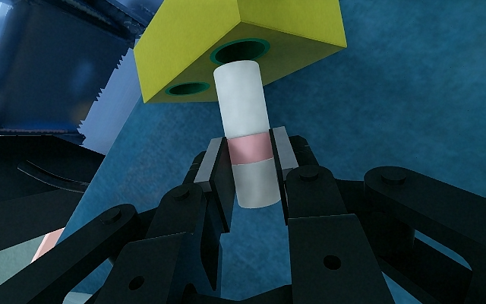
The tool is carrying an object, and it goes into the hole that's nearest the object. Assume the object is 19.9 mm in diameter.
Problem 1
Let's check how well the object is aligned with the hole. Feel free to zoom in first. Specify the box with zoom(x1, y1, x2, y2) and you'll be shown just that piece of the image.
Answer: zoom(30, 20, 300, 290)
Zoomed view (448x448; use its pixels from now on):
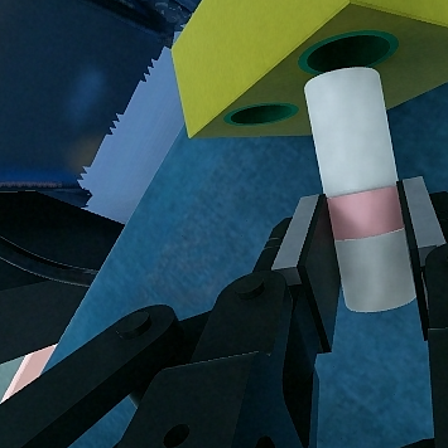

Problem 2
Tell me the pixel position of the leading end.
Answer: [341, 79]

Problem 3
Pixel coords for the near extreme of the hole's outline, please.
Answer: [345, 37]

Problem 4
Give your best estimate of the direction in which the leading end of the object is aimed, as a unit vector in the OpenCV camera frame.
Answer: [-0.18, -0.98, -0.06]

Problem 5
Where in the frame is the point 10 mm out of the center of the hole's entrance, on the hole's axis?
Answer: [355, 93]

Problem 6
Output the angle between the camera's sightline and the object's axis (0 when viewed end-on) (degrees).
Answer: 74

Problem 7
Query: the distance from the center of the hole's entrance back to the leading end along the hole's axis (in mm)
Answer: 6

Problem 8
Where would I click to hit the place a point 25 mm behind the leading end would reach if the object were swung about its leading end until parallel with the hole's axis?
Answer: [359, 173]

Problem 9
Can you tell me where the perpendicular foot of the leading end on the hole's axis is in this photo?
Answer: [352, 77]

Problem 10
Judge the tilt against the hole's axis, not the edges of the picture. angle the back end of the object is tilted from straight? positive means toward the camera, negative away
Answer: -3°

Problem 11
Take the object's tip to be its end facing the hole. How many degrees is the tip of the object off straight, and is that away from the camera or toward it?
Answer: 3°, toward the camera

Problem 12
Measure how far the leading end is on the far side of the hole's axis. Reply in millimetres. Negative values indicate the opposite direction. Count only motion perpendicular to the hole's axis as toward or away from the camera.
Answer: 0

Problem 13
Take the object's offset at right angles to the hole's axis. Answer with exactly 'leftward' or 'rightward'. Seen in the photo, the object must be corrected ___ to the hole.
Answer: rightward

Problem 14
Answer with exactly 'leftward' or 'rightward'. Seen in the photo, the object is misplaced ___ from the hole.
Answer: leftward
